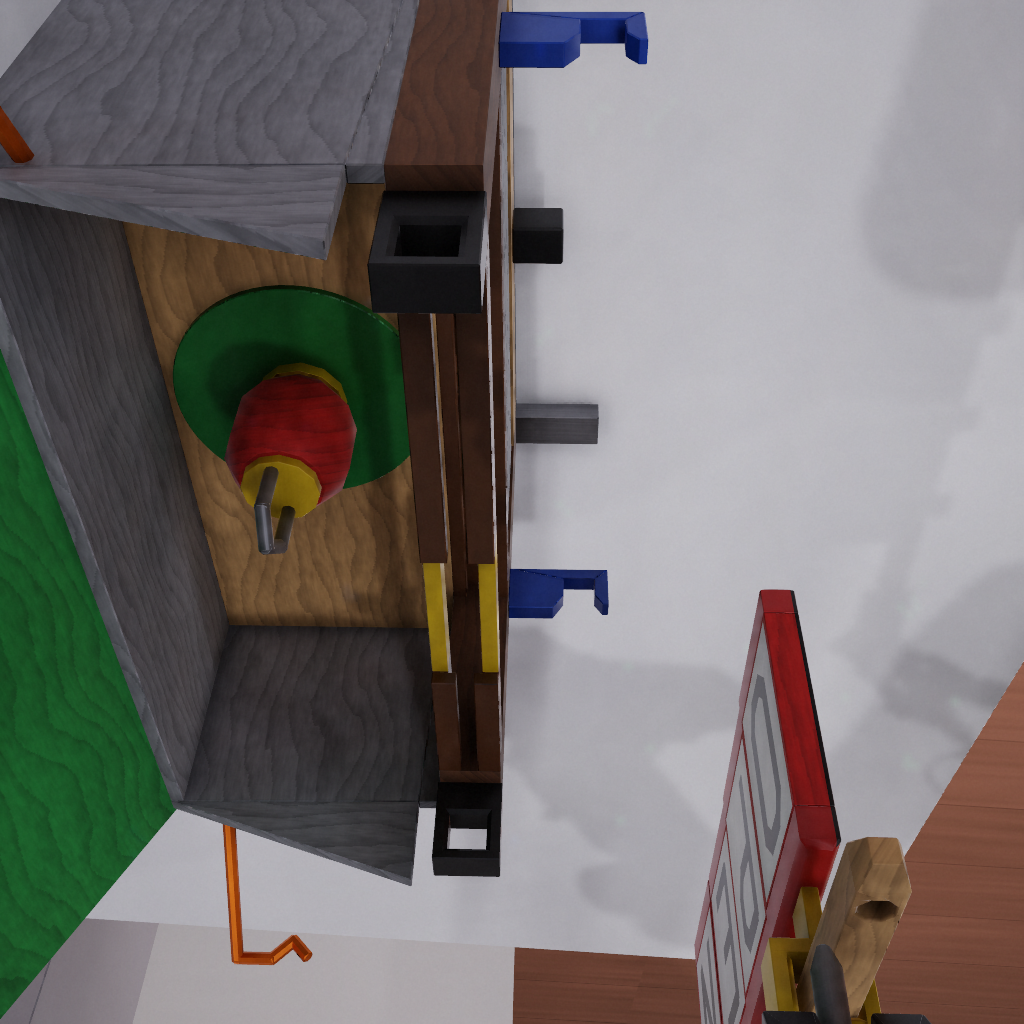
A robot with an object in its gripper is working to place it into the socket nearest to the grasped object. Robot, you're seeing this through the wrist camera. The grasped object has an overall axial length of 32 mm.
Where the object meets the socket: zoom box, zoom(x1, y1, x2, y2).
zoom(710, 804, 930, 1024)
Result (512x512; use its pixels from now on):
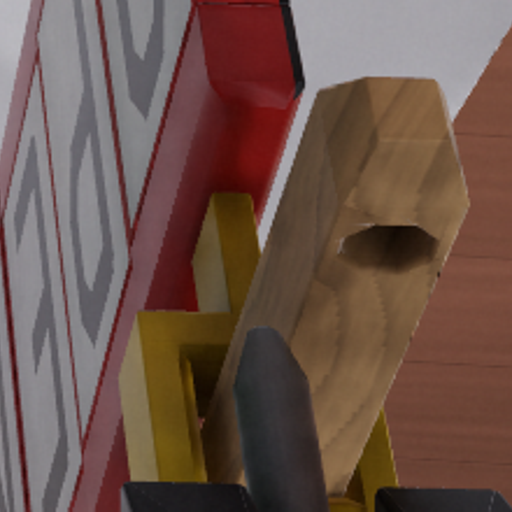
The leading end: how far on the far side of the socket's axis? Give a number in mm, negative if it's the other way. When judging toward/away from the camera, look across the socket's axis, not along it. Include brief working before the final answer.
Leading end at [261, 329], socket at [387, 248]
Gap along the axis ≈ 1.6 mm
Pushed straight in, it lands at [258, 308]
Its miss has a component of 46.1 px away from the camera
Scale that way ≈ 6.69 px/mm
Offset = 46.1 / 6.69 = 6.9 mm
Answer: 6.9
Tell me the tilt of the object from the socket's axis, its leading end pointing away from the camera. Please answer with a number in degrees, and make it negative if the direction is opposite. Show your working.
Leading end at [261, 329]
10 mm back along its center line: [283, 471]
If it were straight, that would be at [284, 467]
The difference has a component of 4.3 px away from the camera
At about 6.24 px/mm, that's 4.3 / 6.24 = 0.7 mm
Its rear end leans asin(0.7 / 10) = 4° that way, so its leading end points towards the camera
Answer: -4
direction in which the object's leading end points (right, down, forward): [0.02, -0.74, 0.67]
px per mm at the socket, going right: 14.7
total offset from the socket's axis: 11.8 mm
